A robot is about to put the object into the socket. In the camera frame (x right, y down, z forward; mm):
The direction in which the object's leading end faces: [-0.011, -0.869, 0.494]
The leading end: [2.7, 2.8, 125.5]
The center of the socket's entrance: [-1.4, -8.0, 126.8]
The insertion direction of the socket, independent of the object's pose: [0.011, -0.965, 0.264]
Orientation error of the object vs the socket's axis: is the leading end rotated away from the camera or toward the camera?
Away
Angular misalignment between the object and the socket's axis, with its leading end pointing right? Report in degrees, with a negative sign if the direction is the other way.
-1
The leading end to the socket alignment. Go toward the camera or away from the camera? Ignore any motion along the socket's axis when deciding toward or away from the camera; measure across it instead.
Toward
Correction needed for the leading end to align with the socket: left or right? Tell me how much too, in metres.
Left, 0.004 m
